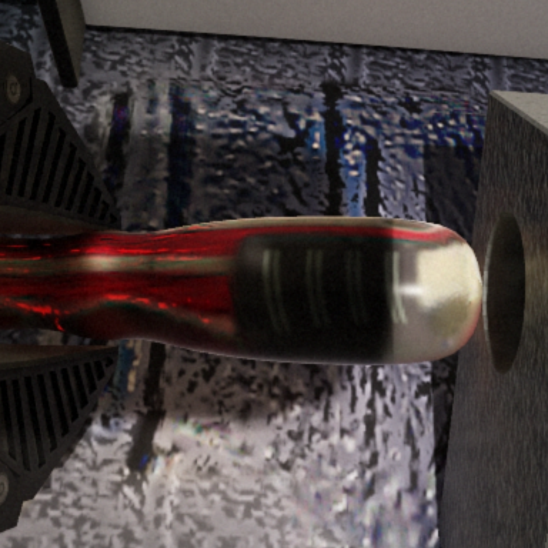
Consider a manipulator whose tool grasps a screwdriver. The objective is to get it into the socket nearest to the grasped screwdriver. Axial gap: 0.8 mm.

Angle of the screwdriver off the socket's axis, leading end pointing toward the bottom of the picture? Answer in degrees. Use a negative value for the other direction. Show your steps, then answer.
Leading end at (482,293)
50 mm back along its center line: (252,289)
If it were straight, that would be at (245,286)
The difference has a component of 3.2 px toward the bottom of the picture
At about 4.73 px/mm, that's 3.2 / 4.73 = 0.7 mm
Its back end leans asin(0.7 / 50) = 1° that way, so its leading end points toward the top of the picture
Final answer: -1
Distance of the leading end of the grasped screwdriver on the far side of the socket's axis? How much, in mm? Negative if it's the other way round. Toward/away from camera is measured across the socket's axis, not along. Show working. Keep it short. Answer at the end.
Leading end at (482,293), socket at (502,292)
Gap along the axis ≈ 0.8 mm
Pushed straight in, it lands at (485,293)
Its miss has a component of 16.3 px to the far side
Scale that way ≈ 1.23 px/mm
Offset = 16.3 / 1.23 = 13.3 mm
Final answer: 13.3
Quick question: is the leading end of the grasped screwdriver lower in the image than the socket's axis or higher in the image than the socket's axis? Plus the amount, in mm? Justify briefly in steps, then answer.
Leading end at (482,293), socket at (502,292)
Gap along the axis ≈ 0.8 mm
Pushed straight in, it lands at (485,293)
Its miss has a component of 2.1 px toward the bottom of the picture
Scale that way ≈ 4.8 px/mm
Offset = 2.1 / 4.8 = 0.4 mm
Final answer: Lower, 0.4 mm
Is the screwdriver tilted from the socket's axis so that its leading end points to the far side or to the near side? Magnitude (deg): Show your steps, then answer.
If it were straight, the screwdriver would be seen about 76° from end-on
It's seen about 89° from end-on
Its back end leans 89 - 76 = 13° to the far side, so its leading end points to the near side
Final answer: Near side, 13°
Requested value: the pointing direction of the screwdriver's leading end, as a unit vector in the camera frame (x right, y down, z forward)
[1.00, 0.02, -0.04]
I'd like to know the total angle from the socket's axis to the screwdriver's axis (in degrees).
13°
